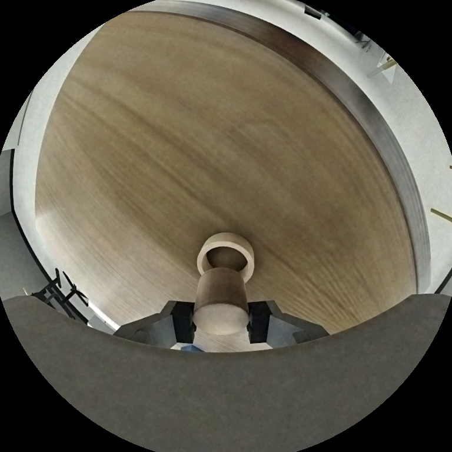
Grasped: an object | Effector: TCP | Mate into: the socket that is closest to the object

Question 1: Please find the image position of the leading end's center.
(221,284)
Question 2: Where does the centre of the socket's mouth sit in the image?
(224,267)
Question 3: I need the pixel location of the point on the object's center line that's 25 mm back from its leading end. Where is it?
(221,315)
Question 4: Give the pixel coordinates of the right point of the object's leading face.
(243,287)
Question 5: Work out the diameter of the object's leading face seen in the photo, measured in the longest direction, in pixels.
46 px
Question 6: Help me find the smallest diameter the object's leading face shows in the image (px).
33 px
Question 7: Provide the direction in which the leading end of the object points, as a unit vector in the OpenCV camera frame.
[-0.01, -0.37, 0.93]
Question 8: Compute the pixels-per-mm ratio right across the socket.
1.4
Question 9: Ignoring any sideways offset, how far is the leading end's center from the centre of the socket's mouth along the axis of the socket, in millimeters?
14 mm
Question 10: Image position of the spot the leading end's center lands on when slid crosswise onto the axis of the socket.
(222,279)
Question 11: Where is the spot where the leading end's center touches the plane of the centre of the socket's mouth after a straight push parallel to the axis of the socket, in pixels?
(224,272)
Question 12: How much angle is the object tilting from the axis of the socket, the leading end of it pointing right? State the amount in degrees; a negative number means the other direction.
-8
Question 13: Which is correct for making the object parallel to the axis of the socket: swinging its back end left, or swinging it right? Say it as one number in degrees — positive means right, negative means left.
-8
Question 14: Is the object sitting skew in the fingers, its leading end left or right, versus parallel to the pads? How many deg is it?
0°
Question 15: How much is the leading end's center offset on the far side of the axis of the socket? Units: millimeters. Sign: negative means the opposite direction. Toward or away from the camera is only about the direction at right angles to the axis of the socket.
4
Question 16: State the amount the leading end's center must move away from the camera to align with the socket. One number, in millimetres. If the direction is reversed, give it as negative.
-4
